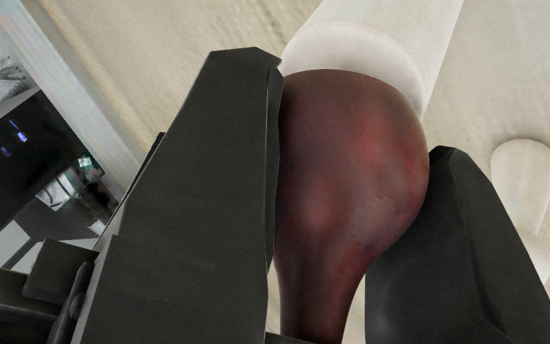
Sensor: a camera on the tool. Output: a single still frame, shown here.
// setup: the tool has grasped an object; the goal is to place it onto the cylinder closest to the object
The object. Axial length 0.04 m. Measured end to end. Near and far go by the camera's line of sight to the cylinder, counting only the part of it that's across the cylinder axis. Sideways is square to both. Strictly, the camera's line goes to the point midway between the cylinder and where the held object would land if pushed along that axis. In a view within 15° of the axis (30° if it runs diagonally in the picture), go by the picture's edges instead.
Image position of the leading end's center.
(336, 117)
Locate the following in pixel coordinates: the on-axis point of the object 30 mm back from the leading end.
(316, 289)
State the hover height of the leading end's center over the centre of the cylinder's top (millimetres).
7 mm
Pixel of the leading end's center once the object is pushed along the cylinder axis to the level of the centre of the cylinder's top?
(348, 95)
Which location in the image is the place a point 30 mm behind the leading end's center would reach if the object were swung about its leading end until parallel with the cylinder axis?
(265, 245)
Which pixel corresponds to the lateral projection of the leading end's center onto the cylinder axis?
(334, 118)
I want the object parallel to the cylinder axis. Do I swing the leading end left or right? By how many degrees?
Right, 18.9 deg
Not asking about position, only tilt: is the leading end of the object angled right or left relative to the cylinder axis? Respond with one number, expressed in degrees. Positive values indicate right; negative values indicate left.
-18.9
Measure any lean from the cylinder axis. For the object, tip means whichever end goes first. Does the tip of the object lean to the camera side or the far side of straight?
It leans to the camera side, by 14.4°.
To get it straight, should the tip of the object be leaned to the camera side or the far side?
Lean it 14.4° to the far side.
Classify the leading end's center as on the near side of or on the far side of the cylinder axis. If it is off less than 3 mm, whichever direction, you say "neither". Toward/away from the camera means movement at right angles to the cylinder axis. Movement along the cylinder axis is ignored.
neither
